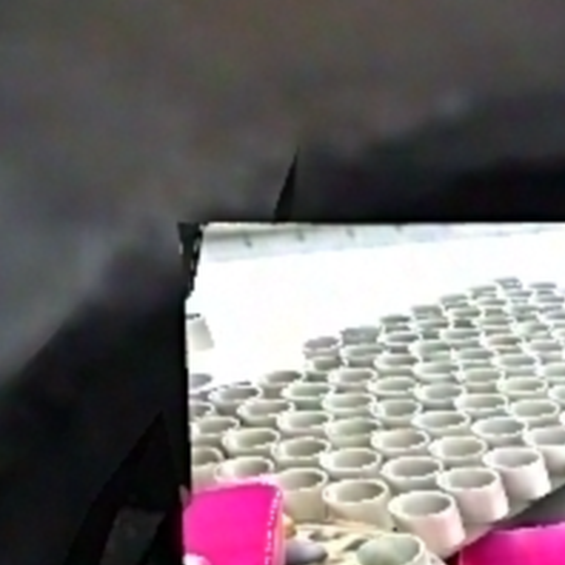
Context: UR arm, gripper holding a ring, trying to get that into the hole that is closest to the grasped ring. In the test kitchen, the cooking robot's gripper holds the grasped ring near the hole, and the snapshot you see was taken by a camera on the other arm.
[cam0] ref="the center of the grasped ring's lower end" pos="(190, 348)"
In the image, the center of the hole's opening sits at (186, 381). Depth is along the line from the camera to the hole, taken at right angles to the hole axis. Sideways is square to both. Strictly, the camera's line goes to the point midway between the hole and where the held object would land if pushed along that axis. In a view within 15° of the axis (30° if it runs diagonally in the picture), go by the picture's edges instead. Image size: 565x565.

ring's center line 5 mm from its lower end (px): (187, 339)
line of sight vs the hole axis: 75°
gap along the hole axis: 0.0196 m
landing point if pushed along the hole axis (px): (205, 380)
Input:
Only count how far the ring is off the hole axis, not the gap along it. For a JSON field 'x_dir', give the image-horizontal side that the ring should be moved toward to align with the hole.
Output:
left
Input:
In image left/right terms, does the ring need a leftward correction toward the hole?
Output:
Yes
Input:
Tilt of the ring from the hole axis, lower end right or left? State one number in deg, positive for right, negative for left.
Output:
-3
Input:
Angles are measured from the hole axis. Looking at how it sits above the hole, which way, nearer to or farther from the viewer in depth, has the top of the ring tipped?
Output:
Away from the viewer
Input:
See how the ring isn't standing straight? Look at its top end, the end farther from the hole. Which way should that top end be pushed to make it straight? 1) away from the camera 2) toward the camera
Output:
2
